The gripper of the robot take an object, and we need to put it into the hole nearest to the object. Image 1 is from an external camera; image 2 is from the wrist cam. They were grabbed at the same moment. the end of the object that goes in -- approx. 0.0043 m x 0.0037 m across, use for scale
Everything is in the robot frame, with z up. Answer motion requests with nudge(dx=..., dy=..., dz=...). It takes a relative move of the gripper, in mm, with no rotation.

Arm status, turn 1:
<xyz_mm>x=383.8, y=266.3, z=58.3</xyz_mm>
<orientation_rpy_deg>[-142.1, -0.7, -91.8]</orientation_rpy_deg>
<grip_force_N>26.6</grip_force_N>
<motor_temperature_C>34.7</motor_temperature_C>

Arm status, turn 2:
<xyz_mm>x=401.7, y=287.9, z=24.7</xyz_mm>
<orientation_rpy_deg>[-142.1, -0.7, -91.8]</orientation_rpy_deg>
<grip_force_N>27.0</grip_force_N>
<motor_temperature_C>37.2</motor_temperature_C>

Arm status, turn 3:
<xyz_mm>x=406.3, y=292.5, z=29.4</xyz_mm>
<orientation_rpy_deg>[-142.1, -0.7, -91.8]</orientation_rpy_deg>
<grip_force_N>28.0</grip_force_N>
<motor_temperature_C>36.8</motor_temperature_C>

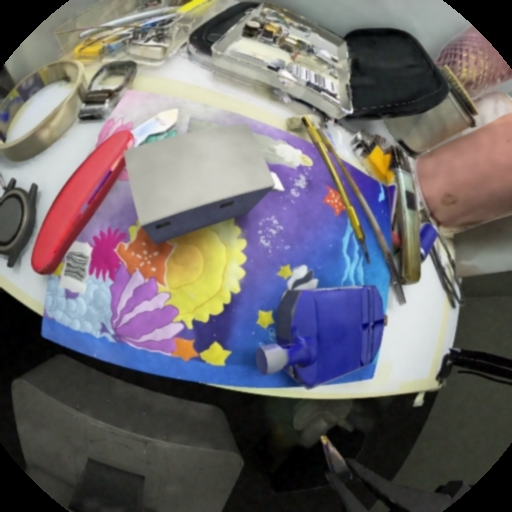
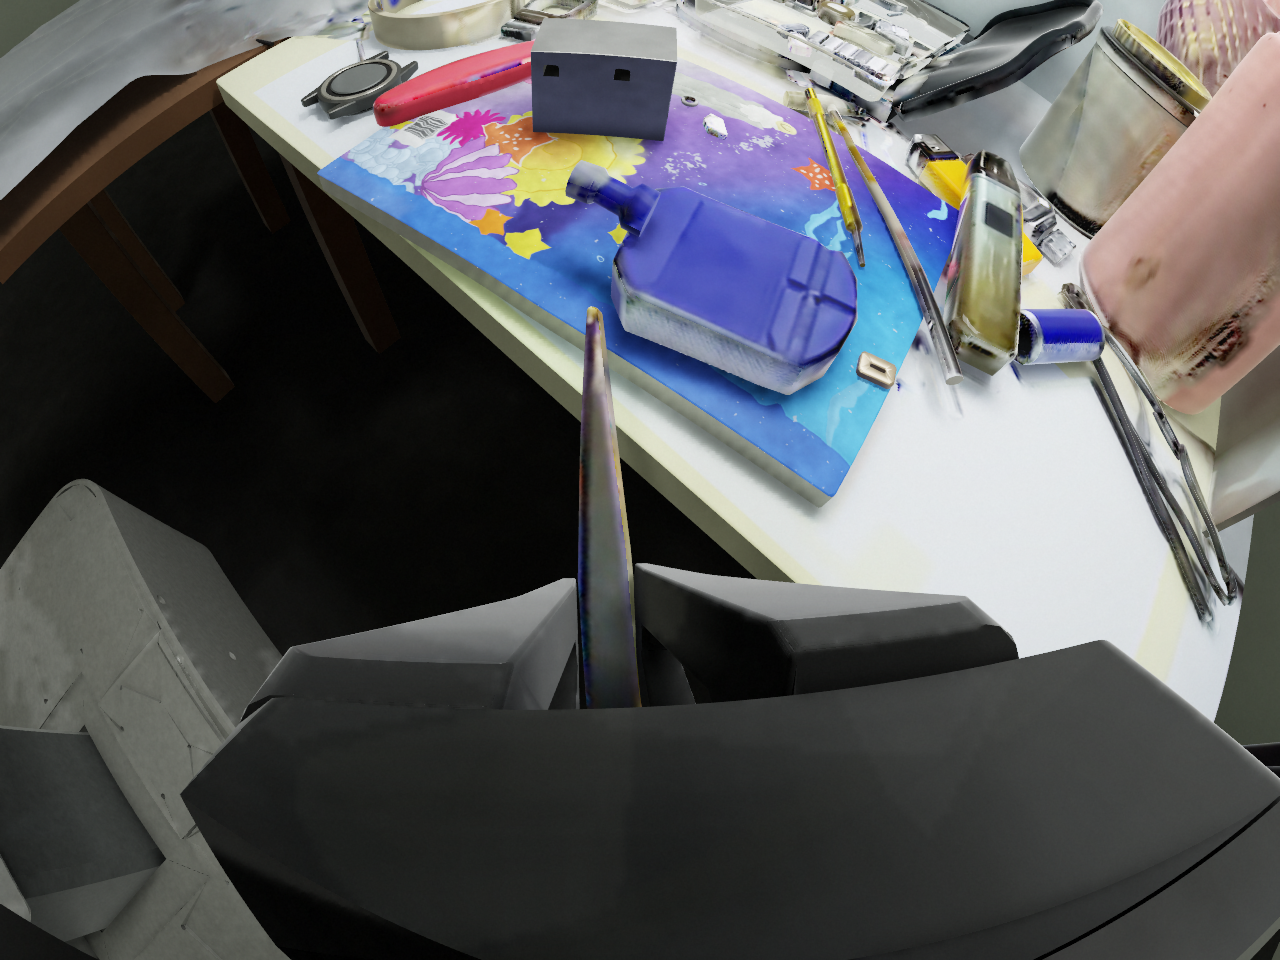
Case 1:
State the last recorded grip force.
28.0 N
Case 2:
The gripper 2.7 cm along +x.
nudge(dx=27.0, dy=0.0, dz=0.0)
